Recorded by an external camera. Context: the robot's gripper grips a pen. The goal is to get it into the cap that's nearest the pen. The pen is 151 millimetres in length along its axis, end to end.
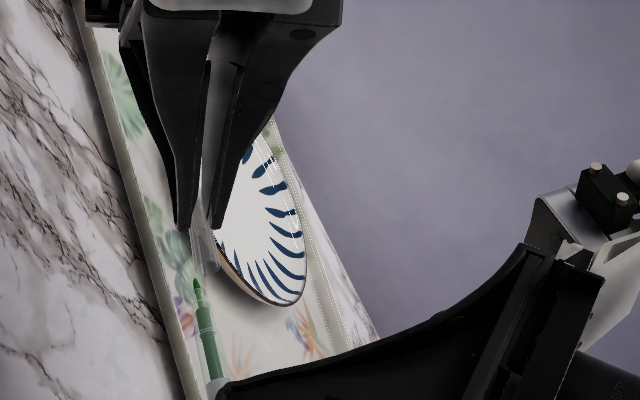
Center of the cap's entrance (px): [207, 267]
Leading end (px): [194, 278]
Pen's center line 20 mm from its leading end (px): [203, 319]
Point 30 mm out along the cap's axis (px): [218, 332]
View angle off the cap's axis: 54.7°
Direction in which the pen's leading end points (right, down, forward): [-0.29, -0.72, 0.63]
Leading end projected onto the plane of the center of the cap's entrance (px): [193, 270]
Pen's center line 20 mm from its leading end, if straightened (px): [201, 320]
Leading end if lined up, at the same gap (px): [208, 275]

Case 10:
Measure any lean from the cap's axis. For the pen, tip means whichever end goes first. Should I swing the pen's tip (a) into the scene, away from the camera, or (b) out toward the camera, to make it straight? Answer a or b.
b

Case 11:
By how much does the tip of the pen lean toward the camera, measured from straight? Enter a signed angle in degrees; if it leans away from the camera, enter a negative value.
-1.7°

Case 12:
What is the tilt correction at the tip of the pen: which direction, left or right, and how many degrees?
Right, 3.0°

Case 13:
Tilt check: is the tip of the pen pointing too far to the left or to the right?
left

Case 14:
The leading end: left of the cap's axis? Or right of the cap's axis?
Left
